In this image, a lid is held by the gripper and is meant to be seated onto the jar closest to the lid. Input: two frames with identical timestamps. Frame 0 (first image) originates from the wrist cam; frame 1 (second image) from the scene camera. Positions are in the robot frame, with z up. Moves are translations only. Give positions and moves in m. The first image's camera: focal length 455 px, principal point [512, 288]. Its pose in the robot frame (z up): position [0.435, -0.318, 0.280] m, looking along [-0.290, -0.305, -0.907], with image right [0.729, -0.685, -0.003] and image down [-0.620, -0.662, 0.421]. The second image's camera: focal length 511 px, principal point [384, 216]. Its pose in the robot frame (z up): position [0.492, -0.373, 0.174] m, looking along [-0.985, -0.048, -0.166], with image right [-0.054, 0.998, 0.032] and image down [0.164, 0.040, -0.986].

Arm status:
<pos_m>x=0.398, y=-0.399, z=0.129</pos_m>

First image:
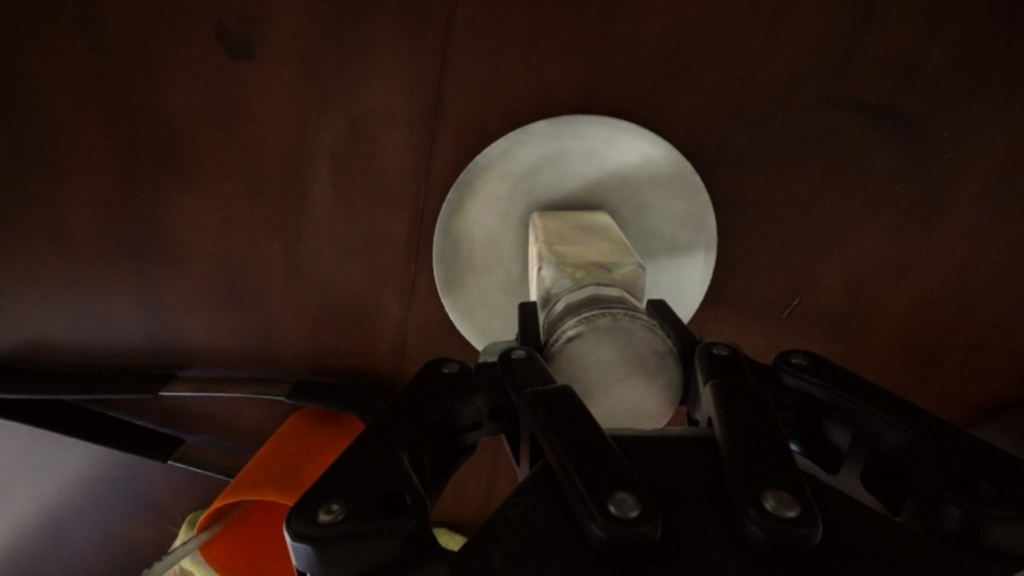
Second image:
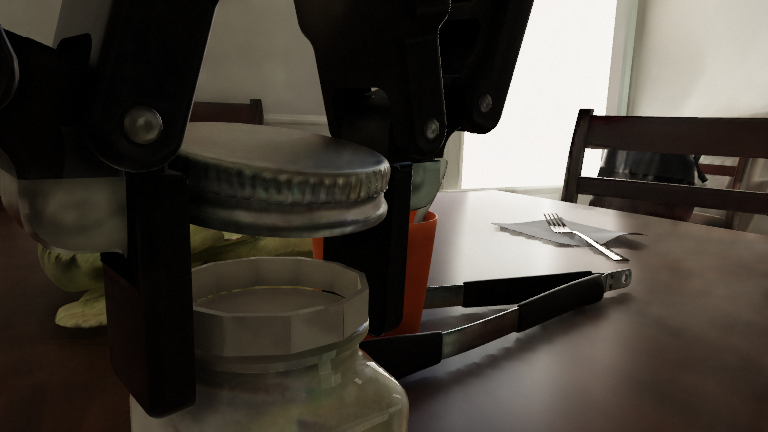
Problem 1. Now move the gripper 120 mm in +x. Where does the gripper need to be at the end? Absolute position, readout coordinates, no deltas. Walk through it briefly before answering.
Now at x=0.398, y=-0.399, z=0.129
Move by x=0.120, y=0.000, z=0.000
x: 0.398 + 0.120 = 0.518
y: -0.399 + 0.000 = -0.399
z: 0.129 + 0.000 = 0.129
=> x=0.518, y=-0.399, z=0.129

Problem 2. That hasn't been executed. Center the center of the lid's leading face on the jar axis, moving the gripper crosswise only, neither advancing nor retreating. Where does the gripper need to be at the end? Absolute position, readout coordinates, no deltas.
x=0.398, y=-0.399, z=0.129
